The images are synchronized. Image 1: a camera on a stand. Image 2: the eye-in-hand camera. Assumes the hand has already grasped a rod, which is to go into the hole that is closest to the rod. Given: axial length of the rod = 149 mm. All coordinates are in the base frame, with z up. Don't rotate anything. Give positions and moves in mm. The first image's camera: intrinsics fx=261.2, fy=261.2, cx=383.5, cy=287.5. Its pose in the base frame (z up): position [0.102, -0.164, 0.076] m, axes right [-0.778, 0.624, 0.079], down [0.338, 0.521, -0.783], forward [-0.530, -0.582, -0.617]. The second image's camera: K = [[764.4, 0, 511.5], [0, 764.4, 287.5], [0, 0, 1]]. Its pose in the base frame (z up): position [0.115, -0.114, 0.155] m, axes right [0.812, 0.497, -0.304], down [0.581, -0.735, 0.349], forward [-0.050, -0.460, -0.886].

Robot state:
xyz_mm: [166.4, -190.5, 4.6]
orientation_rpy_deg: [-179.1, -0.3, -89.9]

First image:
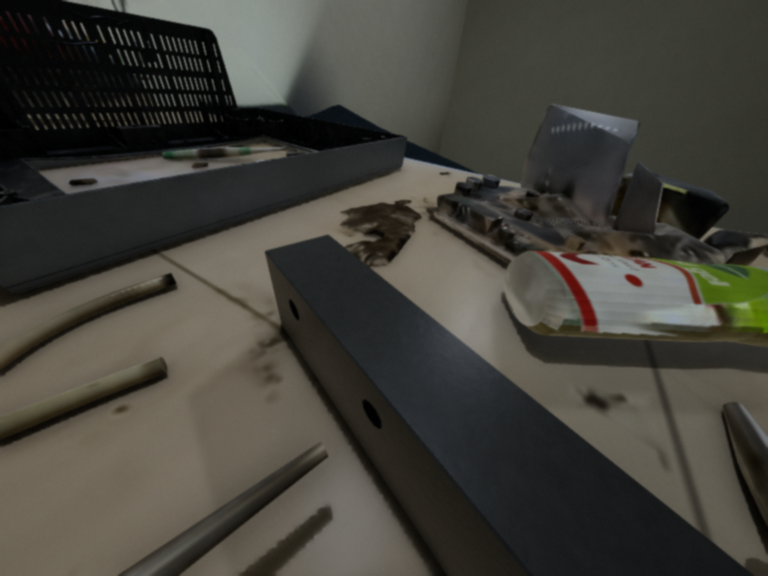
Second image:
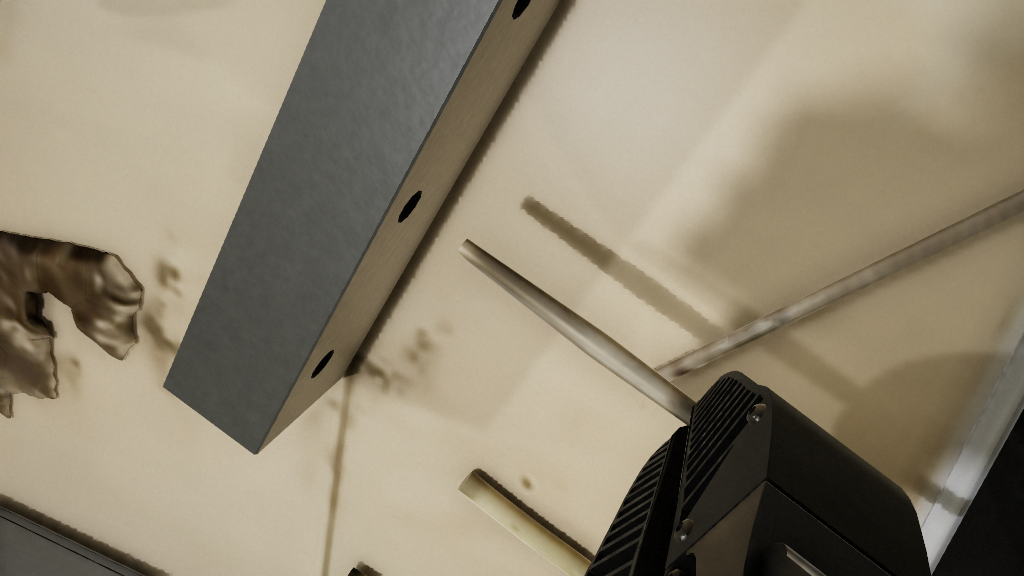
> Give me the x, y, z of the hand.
[166.4, -190.5, 4.6]

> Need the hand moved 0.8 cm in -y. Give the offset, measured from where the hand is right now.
[0.0, -8.0, 0.0]
